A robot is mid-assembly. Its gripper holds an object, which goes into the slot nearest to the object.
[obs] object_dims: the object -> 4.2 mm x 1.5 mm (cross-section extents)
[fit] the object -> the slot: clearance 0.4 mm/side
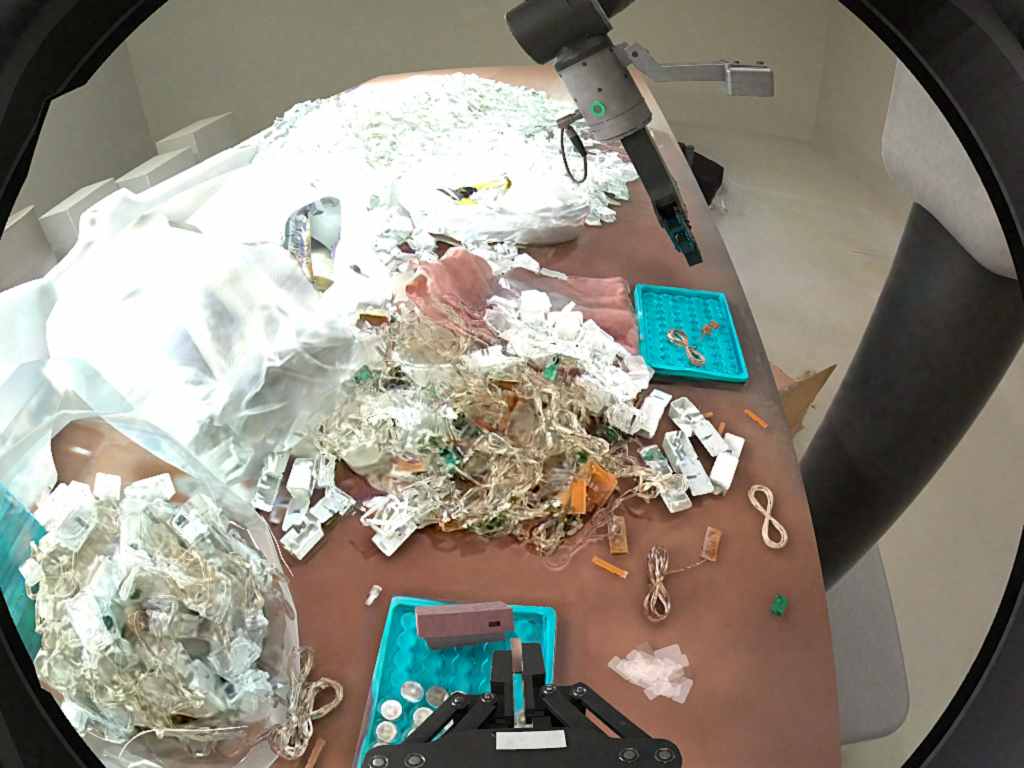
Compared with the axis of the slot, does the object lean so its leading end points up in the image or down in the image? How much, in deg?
up, 27°
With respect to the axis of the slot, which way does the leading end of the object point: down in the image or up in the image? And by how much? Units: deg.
up, 27°
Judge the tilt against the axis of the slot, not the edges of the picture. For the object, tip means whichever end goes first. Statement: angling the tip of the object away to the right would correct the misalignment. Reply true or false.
false
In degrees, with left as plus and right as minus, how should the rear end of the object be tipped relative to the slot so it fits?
-10°
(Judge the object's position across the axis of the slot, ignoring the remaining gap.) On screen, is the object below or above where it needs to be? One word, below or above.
below
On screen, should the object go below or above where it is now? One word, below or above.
above
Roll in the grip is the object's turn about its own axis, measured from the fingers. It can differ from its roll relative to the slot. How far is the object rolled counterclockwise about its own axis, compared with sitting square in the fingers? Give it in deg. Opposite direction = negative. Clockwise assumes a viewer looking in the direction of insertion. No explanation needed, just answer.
-1
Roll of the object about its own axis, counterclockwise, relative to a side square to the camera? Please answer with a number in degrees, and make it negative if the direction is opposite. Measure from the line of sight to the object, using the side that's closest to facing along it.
-2
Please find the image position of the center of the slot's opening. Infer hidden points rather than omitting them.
(494, 624)
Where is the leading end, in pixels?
(515, 639)
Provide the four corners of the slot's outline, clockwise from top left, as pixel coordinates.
(488, 622), (500, 621), (500, 626), (488, 627)
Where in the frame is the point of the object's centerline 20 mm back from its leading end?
(517, 670)
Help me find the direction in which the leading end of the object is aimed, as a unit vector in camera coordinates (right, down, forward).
[-0.02, -0.16, 0.99]
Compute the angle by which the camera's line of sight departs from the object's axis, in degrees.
38°
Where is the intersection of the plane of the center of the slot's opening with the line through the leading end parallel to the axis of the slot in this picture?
(513, 637)
